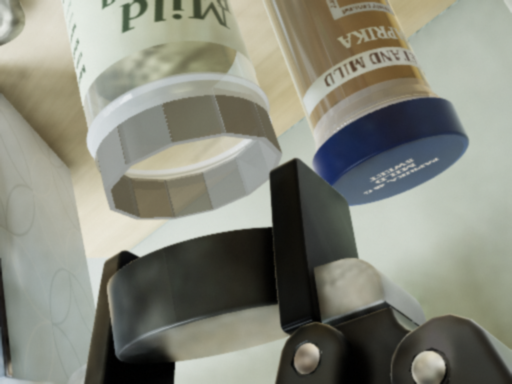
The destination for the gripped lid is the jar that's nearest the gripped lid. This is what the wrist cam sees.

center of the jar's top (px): [196, 182]
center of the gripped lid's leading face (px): [219, 270]
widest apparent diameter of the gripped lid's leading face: 222 px
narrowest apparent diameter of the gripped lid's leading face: 65 px
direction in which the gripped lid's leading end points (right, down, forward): [-0.22, -0.89, 0.40]
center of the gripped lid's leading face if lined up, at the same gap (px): [220, 270]
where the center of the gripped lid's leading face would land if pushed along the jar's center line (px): [195, 182]

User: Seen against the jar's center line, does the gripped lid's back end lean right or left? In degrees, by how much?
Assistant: 3.9 degrees left

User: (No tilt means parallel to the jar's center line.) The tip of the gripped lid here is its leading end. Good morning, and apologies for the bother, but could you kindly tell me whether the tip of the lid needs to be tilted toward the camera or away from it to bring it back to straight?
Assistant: Toward

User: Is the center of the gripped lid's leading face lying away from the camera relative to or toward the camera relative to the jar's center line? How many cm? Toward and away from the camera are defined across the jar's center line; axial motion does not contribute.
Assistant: 0.01 cm away

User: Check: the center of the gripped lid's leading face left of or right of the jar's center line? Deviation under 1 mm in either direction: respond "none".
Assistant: none
